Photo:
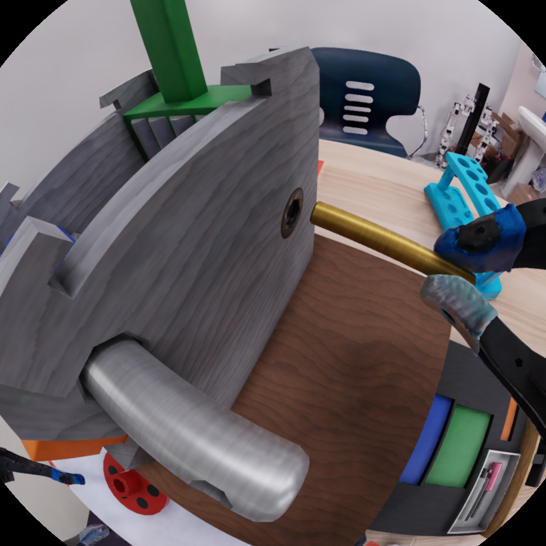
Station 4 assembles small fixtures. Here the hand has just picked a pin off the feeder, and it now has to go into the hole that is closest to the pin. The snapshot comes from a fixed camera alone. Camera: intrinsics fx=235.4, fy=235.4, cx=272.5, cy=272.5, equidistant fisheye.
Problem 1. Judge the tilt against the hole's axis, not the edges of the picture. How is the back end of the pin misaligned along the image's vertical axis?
Tilted down
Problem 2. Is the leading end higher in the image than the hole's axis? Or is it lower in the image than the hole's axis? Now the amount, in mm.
3 mm higher
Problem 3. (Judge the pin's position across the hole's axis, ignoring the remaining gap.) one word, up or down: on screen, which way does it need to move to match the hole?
down
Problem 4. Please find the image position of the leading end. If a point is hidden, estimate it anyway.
(314, 211)
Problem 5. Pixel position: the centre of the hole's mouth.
(292, 213)
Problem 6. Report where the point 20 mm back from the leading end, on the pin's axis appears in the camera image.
(371, 235)
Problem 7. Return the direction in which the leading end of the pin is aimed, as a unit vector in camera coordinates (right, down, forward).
[-0.88, -0.40, 0.25]
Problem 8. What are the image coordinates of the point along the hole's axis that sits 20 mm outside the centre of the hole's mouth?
(349, 233)
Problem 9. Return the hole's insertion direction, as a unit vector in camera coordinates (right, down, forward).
[-0.87, -0.38, 0.30]
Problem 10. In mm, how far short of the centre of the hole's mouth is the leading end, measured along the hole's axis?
7 mm
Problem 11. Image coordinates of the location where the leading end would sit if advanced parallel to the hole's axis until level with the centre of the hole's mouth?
(295, 205)
